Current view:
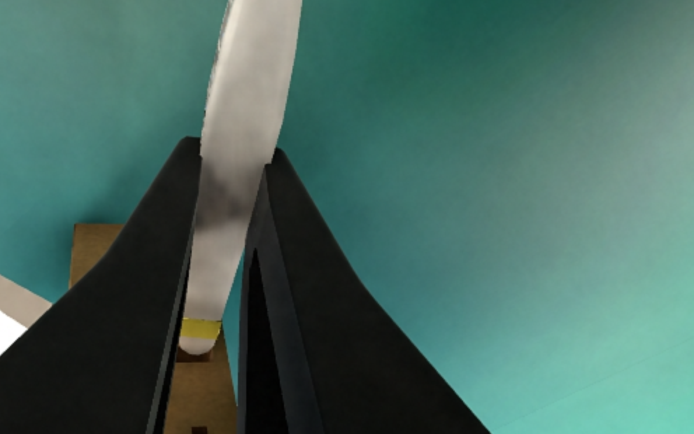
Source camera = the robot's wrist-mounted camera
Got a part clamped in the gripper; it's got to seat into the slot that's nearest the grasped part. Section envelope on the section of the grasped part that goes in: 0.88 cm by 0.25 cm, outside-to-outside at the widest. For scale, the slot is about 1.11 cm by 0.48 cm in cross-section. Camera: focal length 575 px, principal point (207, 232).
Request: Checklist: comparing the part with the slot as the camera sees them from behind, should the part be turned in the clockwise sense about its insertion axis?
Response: No
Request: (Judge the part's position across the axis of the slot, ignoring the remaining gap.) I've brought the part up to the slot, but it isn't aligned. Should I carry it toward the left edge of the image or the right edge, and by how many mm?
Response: The left edge, 0.8 mm
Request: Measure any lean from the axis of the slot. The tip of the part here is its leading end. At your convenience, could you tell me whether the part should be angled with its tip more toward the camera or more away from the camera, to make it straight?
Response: Toward
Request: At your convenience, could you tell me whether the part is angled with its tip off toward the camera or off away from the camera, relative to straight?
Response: Away
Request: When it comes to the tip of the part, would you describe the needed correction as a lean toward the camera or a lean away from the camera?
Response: Toward
